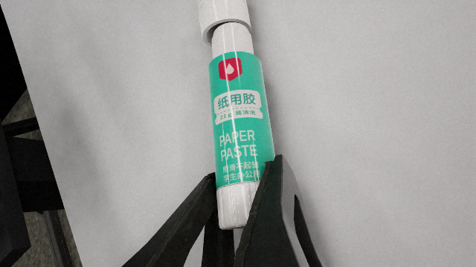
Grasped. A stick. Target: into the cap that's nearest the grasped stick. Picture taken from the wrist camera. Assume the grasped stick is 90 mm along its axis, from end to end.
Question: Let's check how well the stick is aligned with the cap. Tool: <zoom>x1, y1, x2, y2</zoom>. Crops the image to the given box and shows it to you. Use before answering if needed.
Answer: <zoom>100, 0, 320, 220</zoom>
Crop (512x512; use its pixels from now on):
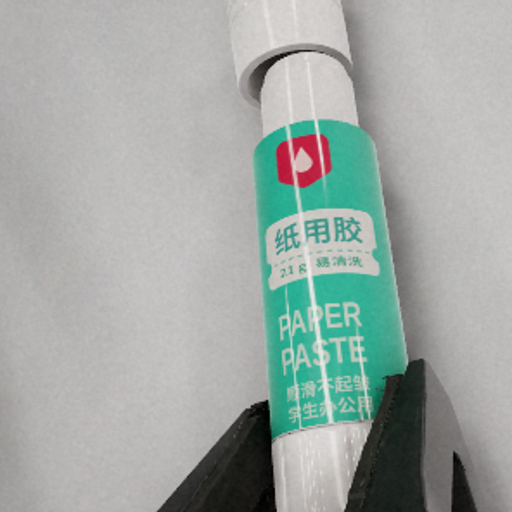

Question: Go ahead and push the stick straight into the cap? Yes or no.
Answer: No. Tilt the stick's tail end 3° right and 6° farther from the camera, pivoting on its leading end. Move the stick 2.0 mm left and 3.1 mm farther from the camera. Then push it straight in.
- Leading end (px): (305, 82)
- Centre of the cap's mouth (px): (296, 81)
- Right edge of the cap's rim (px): (343, 73)
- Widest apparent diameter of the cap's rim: 96 px
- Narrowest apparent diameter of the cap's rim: 57 px
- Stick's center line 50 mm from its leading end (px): (329, 299)
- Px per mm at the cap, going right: 4.6
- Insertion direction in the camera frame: [-0.15, -0.95, 0.26]
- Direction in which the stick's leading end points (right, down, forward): [-0.10, -0.93, 0.36]
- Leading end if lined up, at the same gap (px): (297, 92)
